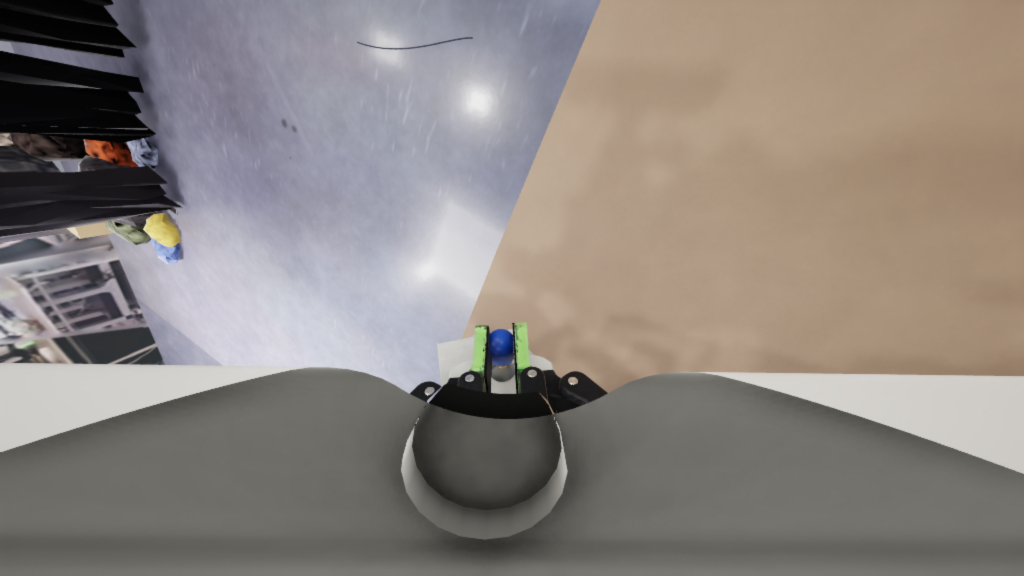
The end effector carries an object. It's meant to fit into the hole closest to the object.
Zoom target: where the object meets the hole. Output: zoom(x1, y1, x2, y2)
zoom(450, 300, 550, 400)
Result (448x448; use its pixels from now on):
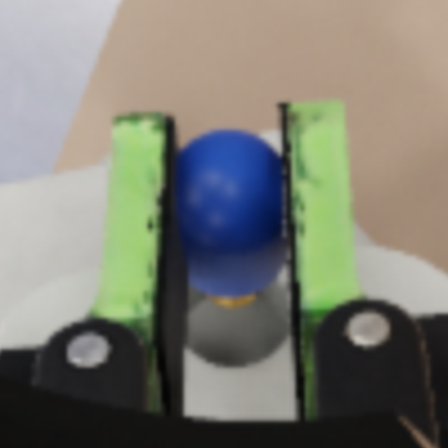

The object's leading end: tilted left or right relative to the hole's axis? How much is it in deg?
Right, 1.1 degrees

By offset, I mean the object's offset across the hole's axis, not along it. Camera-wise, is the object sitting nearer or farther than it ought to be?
farther

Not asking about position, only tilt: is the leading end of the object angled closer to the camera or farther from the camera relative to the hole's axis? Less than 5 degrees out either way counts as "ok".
ok

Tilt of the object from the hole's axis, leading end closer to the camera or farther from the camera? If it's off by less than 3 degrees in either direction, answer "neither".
neither
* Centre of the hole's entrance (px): (234, 303)
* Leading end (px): (232, 279)
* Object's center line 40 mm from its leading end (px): (227, 180)
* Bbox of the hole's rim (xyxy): [170, 243, 297, 367]
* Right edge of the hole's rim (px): (297, 303)
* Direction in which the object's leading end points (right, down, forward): [-0.01, 0.54, 0.84]
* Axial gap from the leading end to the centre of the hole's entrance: 1.5 mm
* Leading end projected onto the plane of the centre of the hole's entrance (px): (232, 282)
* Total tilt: 1.6 degrees
